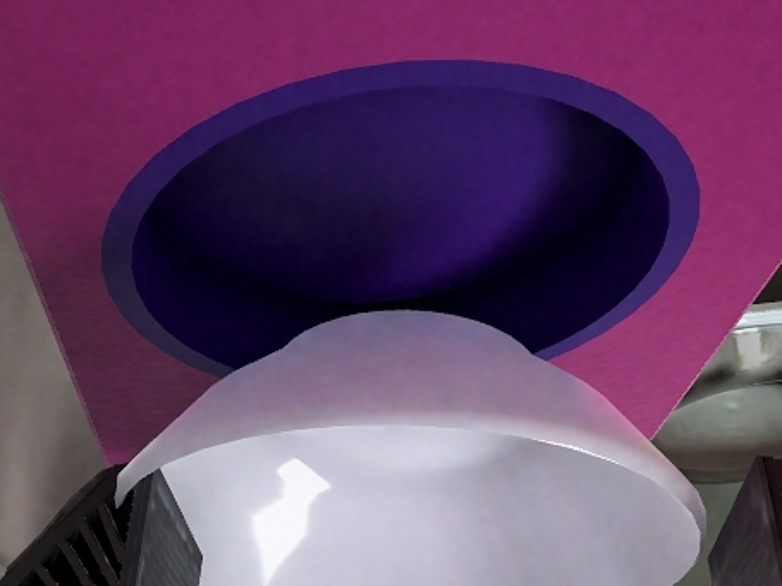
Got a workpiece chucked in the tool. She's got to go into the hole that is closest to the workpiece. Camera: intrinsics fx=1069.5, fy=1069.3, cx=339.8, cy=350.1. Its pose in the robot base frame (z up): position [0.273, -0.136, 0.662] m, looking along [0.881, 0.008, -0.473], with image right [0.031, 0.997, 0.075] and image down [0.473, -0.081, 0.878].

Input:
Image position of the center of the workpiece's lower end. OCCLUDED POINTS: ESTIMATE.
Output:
[405, 383]
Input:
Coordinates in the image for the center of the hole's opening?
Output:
[400, 268]
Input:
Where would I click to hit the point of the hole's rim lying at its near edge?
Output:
[380, 89]
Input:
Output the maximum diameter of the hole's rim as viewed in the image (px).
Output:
541 px
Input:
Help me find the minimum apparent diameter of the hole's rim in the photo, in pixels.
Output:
295 px
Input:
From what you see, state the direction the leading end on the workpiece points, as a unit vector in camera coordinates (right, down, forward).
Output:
[0.05, -0.85, 0.52]
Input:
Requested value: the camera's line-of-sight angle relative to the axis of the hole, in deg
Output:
58°
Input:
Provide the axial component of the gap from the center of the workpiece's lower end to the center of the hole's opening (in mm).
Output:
6 mm
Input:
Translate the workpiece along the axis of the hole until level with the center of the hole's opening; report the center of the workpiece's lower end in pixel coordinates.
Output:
[401, 344]
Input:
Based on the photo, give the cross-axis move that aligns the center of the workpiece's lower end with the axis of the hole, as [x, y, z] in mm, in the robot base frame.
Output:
[-19.1, -0.5, 0.0]
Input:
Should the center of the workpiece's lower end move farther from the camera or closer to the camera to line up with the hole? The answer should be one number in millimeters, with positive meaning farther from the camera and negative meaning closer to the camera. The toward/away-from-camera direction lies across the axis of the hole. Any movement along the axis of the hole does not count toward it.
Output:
-19
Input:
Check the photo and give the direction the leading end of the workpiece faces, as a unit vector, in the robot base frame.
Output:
[0.05, 0.12, -0.99]
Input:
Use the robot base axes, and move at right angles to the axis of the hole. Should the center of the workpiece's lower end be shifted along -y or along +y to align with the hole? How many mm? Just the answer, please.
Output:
0 mm
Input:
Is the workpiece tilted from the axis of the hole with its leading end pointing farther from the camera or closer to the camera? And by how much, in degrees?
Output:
Farther, 4°
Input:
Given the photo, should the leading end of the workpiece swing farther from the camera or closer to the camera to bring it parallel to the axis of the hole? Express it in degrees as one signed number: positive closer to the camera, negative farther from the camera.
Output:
+4
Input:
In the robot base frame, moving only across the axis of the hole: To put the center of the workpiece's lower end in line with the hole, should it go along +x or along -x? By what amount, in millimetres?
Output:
-x, 19 mm
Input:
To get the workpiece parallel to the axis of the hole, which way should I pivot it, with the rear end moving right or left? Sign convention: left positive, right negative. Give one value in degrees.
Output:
-7
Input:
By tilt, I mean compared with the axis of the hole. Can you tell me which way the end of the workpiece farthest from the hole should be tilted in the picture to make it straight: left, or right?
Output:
Right
